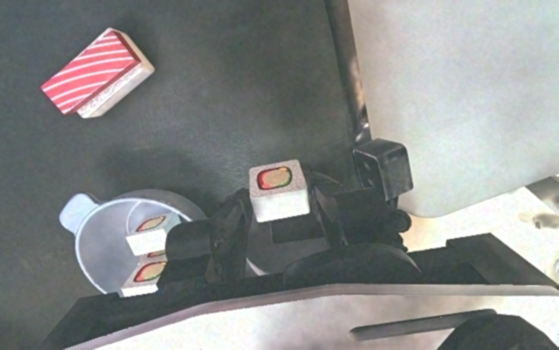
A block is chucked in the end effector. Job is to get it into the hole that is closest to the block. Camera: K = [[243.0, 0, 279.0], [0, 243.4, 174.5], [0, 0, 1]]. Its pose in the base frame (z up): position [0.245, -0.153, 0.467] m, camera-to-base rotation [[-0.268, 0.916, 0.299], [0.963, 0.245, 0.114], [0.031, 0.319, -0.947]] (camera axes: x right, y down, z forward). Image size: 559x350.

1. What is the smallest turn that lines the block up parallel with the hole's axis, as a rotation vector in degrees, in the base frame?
[-6, 12, -1]

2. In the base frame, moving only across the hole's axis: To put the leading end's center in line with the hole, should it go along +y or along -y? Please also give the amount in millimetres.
10.0 mm +y

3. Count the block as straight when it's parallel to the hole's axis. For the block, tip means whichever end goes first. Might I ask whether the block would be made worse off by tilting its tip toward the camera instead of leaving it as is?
Yes

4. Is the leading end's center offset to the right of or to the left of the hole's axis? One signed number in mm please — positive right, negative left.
-9.8

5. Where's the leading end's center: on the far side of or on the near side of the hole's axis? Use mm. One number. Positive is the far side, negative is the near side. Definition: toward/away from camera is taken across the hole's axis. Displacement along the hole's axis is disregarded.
5.1

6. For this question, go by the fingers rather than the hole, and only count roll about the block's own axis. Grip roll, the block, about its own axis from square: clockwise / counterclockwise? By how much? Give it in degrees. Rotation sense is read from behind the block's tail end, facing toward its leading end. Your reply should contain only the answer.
3° counterclockwise

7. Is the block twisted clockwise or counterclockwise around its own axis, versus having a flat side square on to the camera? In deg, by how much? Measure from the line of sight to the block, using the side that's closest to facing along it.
2° clockwise

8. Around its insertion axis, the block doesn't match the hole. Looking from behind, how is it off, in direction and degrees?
Counter-clockwise by 2°

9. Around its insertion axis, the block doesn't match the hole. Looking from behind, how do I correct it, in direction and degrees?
Clockwise by 2°
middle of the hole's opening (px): (296, 215)
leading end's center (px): (280, 200)
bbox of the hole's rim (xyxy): [267, 190, 329, 244]
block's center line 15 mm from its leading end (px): (277, 184)
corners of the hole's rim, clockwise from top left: (267, 197), (317, 190), (329, 236), (271, 244)
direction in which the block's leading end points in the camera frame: [0.16, 0.81, 0.57]
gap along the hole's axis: 15.6 mm
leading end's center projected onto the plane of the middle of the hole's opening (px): (282, 211)
